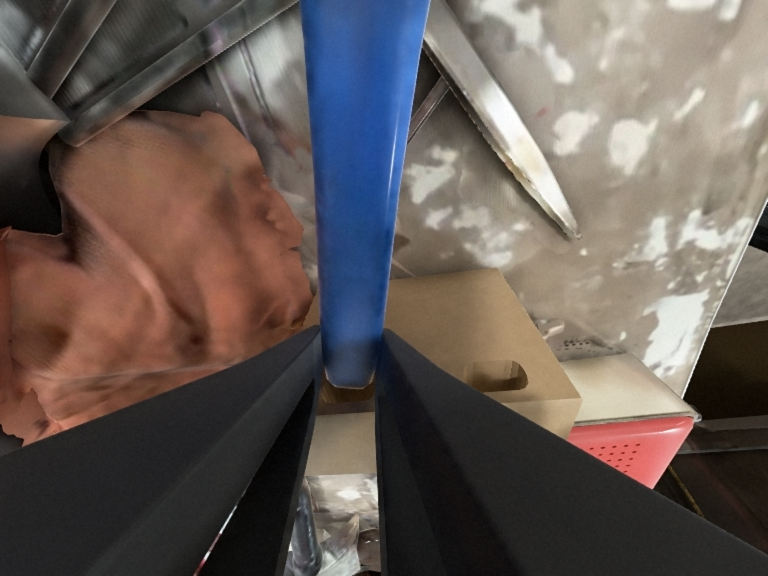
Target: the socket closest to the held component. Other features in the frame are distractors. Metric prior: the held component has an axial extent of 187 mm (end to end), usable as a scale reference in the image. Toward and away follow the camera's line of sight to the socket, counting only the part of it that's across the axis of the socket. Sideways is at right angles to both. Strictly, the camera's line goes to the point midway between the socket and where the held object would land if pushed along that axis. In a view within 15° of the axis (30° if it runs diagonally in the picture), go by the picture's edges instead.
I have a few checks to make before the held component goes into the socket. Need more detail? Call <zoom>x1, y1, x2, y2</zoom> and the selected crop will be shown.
<zoom>240, 160, 500, 420</zoom>
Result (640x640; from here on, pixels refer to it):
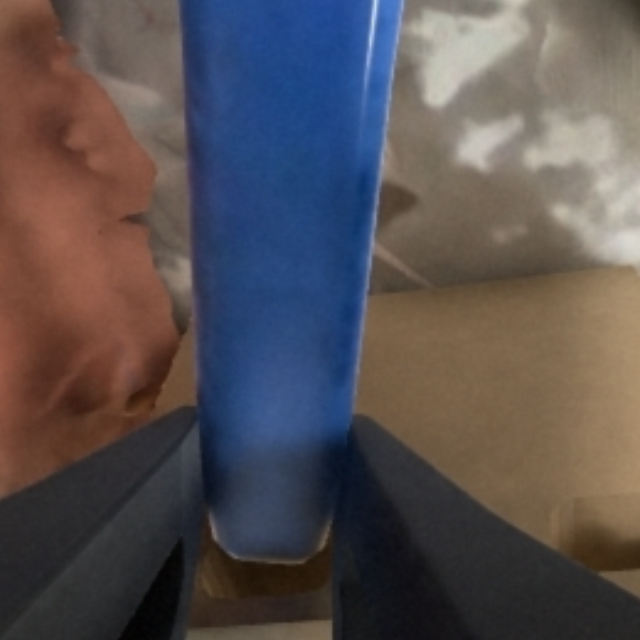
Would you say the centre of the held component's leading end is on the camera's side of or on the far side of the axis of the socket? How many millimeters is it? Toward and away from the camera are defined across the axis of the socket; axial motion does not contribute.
Camera's side, 0.4 mm
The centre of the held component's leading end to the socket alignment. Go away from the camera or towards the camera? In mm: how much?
Away, 0.4 mm
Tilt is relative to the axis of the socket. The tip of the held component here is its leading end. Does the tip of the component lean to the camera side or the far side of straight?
It leans to the far side, by 13°.
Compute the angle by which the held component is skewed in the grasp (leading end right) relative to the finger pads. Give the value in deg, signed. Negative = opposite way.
0
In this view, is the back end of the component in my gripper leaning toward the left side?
No
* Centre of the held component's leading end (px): (270, 545)
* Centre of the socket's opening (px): (270, 557)
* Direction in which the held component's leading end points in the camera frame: [-0.11, 0.75, 0.65]
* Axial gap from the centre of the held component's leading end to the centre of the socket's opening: 2.6 mm
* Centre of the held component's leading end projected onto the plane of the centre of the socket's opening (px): (274, 558)
